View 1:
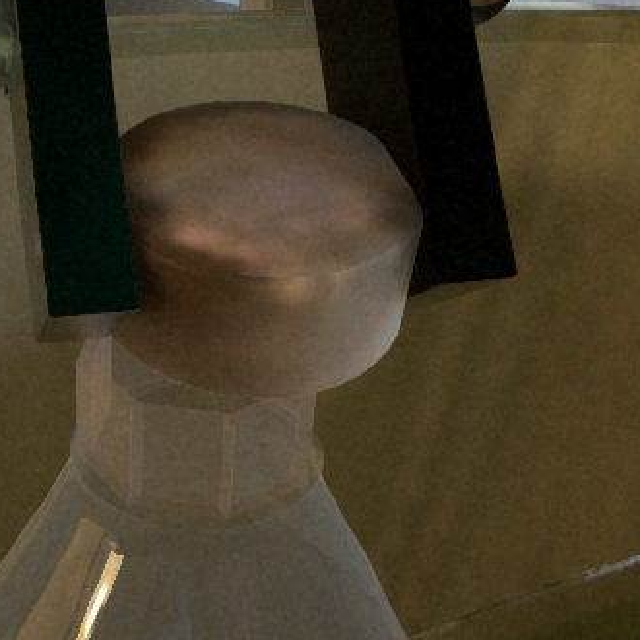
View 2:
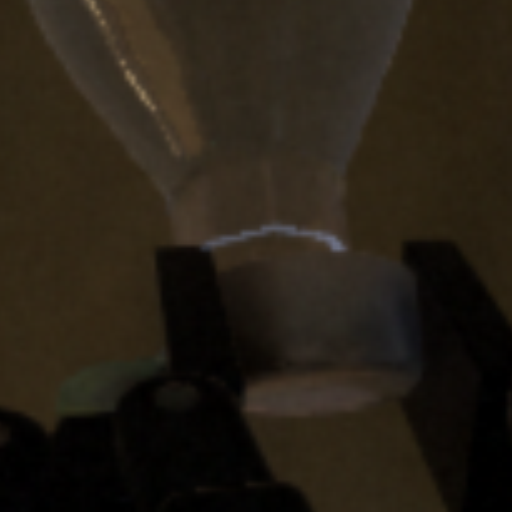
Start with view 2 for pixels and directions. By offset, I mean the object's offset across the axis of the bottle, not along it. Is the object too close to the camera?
Yes.

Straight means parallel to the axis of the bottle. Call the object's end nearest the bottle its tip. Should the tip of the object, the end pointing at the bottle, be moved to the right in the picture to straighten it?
No

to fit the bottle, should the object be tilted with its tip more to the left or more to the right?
left

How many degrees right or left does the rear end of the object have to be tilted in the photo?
3° right.

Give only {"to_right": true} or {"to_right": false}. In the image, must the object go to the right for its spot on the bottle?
{"to_right": false}

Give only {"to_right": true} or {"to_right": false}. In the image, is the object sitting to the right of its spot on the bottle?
{"to_right": true}

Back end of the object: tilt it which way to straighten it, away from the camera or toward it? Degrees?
Toward the camera, 10°

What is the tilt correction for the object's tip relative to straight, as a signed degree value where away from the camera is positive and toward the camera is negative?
+10°

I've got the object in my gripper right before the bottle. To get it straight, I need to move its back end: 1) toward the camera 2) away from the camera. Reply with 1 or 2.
1
